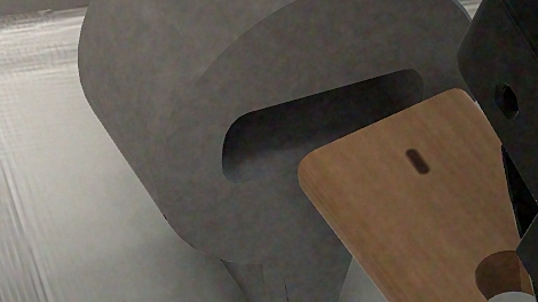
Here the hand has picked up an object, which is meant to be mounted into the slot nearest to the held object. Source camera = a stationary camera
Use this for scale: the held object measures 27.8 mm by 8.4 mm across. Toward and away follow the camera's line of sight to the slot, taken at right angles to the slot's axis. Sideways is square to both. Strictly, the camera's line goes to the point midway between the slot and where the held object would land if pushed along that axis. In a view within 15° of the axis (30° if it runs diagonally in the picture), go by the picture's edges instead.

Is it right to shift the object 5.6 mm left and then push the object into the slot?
No. Turn the object 11.3° clockwise, as seen from its tail end. Then make that move, and guide it straight in.
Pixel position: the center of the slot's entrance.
(323, 126)
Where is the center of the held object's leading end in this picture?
(383, 140)
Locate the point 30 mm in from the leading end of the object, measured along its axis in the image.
(491, 272)
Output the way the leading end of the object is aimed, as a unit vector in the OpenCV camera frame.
[-0.37, -0.55, 0.75]
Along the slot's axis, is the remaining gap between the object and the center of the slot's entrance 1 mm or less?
no
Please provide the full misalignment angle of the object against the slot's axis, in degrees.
1.0°
